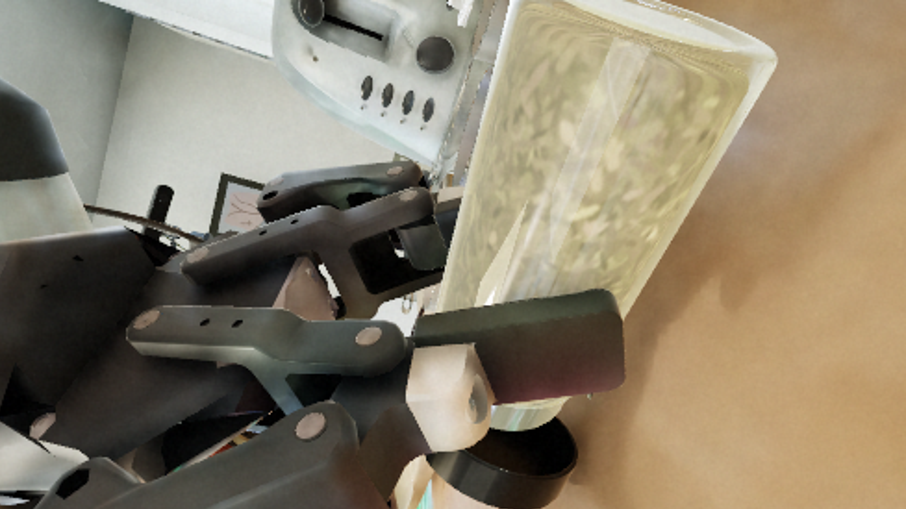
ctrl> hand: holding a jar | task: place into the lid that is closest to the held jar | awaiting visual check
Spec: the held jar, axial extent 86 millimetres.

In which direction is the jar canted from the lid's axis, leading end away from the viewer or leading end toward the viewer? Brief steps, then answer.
If it were straight, the jar would be seen about 65° from end-on
It's seen about 45° from end-on
Its back end leans 65 - 45 = 20° toward the viewer, so its leading end points away from the viewer
Answer: away
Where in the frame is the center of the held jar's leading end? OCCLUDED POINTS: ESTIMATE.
(498, 372)
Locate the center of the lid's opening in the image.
(504, 422)
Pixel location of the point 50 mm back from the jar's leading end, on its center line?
(564, 211)
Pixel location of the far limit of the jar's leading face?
(517, 332)
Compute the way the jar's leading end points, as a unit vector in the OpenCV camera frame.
[-0.21, 0.71, 0.67]
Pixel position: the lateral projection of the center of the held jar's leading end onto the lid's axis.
(521, 381)
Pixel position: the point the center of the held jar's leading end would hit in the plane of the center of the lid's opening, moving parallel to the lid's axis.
(481, 413)
